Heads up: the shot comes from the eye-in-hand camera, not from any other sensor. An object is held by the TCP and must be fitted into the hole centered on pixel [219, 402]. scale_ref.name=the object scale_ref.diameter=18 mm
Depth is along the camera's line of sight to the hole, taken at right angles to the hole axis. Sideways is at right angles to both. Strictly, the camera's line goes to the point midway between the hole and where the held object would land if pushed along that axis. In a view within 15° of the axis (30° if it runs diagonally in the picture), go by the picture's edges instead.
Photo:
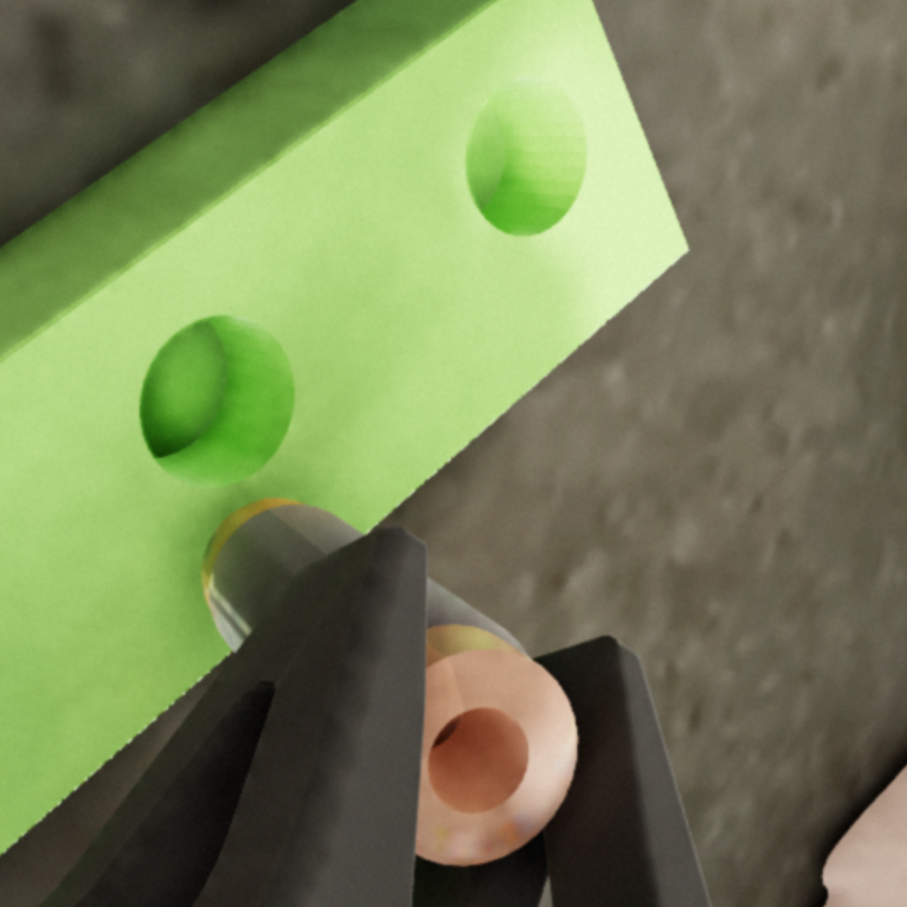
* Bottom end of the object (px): [271, 568]
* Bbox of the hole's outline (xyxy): [139, 315, 294, 487]
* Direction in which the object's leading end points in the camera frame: [-0.28, -0.11, 0.95]
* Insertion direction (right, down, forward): [-0.52, -0.16, 0.84]
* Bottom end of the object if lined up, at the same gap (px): [245, 411]
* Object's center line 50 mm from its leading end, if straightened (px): [578, 733]
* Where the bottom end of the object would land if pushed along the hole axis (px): [245, 555]
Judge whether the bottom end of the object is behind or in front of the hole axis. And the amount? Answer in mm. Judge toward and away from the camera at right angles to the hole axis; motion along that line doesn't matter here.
Behind, 11.6 mm
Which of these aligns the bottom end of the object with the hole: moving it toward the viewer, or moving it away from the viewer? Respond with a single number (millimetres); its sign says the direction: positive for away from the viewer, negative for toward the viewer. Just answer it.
-11.6
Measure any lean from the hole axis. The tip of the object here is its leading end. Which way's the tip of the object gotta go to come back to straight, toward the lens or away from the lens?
Toward
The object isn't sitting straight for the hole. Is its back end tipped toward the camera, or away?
Toward
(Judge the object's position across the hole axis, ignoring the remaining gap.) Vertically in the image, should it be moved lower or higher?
Higher
